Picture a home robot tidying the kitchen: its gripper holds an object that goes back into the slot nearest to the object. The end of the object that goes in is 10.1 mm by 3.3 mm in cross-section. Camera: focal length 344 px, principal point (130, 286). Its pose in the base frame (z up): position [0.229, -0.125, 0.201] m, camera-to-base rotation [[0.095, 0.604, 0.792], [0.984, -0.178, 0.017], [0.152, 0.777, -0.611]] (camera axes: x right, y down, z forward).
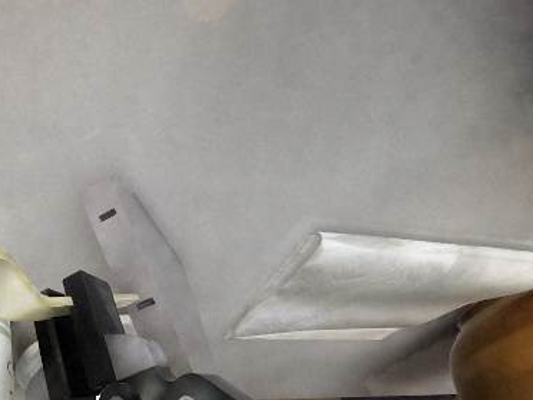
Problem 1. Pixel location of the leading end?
(130, 300)

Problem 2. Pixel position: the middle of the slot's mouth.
(145, 303)

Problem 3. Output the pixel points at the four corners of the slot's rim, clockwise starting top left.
(135, 304), (152, 296), (155, 303), (138, 310)

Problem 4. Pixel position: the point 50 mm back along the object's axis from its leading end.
(90, 304)

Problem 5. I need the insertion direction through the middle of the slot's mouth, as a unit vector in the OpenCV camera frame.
[0.33, 0.00, 0.94]

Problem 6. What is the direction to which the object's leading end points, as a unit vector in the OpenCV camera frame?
[0.31, 0.01, 0.95]

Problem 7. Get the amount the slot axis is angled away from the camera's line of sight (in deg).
17°

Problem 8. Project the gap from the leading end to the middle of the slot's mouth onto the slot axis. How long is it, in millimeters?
Hard to tell from this far: roughly 0 to 18 mm. A closer look would settle it.

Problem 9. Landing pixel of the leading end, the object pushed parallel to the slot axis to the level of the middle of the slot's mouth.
(137, 299)

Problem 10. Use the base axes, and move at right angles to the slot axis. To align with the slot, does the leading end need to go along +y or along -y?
+y

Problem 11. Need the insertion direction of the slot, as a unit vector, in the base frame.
[0.78, 0.34, -0.53]

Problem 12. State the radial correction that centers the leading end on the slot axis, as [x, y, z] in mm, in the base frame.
[0.7, 3.5, 3.3]

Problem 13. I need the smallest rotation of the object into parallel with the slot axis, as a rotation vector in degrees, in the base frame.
[1, 0, 1]

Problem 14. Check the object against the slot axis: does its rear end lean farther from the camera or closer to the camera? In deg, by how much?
closer, 1°

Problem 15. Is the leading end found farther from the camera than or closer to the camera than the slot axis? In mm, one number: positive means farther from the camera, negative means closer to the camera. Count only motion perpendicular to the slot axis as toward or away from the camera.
+3.9

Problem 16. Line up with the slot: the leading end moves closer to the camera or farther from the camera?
closer

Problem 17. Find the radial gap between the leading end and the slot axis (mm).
4.9 mm
